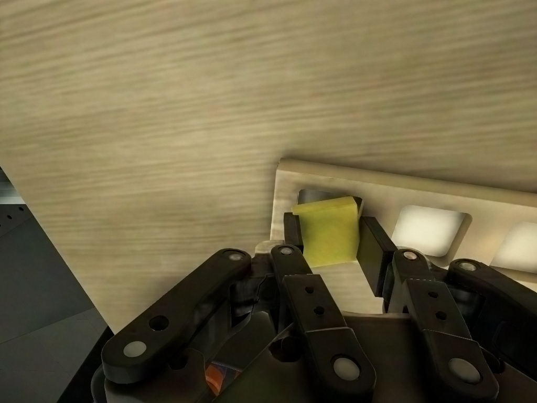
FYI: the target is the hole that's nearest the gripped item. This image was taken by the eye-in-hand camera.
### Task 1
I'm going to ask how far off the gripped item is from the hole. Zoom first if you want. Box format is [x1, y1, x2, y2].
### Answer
[260, 130, 400, 270]
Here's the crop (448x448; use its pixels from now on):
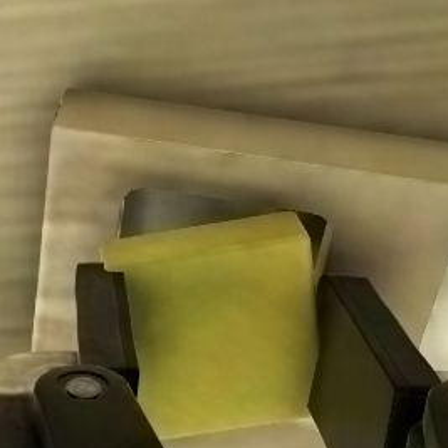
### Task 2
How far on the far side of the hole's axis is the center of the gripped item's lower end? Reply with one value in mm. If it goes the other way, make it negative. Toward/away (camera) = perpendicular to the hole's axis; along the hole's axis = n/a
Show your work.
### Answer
Leading end at [207, 312], hole at [211, 291]
Gap along the axis ≈ 7.8 mm
Pushed straight in, it lands at [210, 283]
Its miss has a component of 7.9 px toward the camera
Scale that way ≈ 4.86 px/mm
Offset = 7.9 / 4.86 = 1.6 mm
Answer: -1.6
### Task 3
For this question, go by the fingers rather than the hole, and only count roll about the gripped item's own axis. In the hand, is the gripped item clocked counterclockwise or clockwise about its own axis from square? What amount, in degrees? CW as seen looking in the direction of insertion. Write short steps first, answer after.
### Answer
Across its leading end, its midline runs from [113, 327] to [303, 297]
Square in the fingers, that would run from [112, 309] to [303, 316]
So it's rolled about 13° counterclockwise
Answer: 13° counterclockwise
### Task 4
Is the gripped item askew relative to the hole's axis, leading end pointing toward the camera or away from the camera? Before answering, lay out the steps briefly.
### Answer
Leading end at [207, 312]
10 mm back along its center line: [217, 342]
If it were straight, that would be at [204, 353]
The difference has a component of 10.2 px toward the camera
At about 5.1 px/mm, that's 10.2 / 5.1 = 2.0 mm
Its rear end leans asin(2.0 / 10) = 12° that way, so its leading end points away from the camera
Answer: away
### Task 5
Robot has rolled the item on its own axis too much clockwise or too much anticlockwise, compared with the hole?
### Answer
anticlockwise
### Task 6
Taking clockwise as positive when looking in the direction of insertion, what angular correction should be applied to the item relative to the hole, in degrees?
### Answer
15°
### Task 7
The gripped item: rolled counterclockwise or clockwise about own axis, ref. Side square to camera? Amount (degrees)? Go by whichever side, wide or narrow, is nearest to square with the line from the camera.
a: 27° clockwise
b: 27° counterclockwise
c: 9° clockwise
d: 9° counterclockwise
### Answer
c
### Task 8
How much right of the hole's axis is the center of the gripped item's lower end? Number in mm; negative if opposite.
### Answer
-0.3
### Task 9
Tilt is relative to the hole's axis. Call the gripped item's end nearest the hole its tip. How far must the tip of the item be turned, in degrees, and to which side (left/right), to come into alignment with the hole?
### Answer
11 degrees, right
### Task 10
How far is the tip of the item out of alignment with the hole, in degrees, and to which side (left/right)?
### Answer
11 degrees, left
